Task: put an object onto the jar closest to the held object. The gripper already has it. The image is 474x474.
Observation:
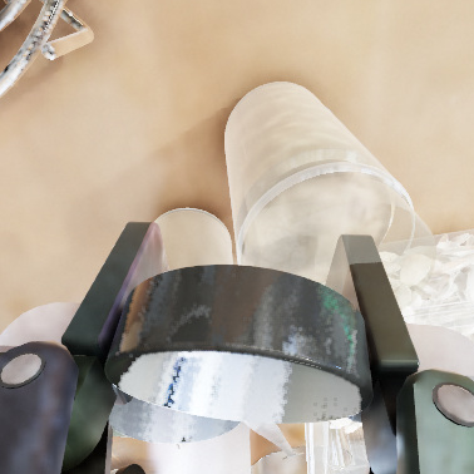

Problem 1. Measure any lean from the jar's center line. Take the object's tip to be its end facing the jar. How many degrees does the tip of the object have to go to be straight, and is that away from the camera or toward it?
11°, away from the camera
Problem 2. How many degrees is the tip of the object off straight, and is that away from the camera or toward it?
11°, toward the camera
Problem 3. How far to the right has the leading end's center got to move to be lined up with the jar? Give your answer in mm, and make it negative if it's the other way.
21.3
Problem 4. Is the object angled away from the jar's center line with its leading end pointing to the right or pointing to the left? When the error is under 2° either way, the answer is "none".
Right
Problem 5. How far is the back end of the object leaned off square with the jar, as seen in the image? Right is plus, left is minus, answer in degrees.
-13°
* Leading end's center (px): (242, 331)
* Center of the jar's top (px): (340, 285)
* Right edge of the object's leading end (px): (365, 328)
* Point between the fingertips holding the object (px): (249, 255)
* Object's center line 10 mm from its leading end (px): (237, 383)
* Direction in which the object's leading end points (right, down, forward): [0.10, -0.83, 0.56]
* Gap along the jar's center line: 8.8 mm
